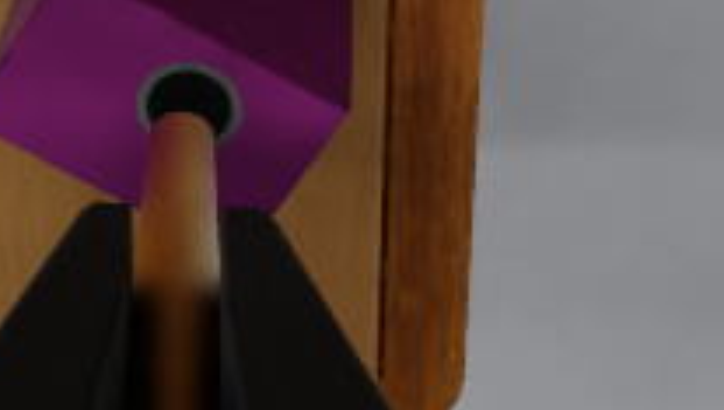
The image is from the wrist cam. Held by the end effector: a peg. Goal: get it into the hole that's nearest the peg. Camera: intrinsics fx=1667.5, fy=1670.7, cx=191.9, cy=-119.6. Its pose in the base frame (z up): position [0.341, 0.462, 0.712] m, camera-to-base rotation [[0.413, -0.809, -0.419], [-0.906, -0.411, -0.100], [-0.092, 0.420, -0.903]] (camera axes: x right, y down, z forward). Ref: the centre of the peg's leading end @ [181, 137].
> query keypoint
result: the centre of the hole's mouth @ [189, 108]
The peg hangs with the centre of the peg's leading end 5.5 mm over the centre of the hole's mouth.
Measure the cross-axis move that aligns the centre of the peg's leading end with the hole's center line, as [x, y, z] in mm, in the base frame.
[-0.6, -0.4, 0.0]
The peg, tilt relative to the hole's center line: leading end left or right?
Left
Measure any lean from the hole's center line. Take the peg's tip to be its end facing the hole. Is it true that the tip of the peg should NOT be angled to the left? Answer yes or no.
yes
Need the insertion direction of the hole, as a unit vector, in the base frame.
[0.00, 0.00, -1.00]
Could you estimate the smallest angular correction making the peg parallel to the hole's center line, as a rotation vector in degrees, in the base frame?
[-6, 2, 0]
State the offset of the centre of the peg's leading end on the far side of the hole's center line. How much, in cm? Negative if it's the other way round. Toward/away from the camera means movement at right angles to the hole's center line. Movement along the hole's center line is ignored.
-0.1
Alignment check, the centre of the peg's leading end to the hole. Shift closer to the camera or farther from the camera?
Farther
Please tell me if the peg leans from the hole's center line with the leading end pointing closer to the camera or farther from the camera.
Closer
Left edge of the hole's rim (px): [146, 100]
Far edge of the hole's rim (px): [183, 143]
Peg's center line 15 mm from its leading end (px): [176, 272]
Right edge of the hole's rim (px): [232, 115]
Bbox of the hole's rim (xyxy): [146, 70, 232, 144]
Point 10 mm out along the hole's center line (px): [177, 179]
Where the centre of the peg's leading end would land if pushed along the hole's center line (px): [187, 100]
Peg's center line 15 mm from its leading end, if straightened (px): [160, 258]
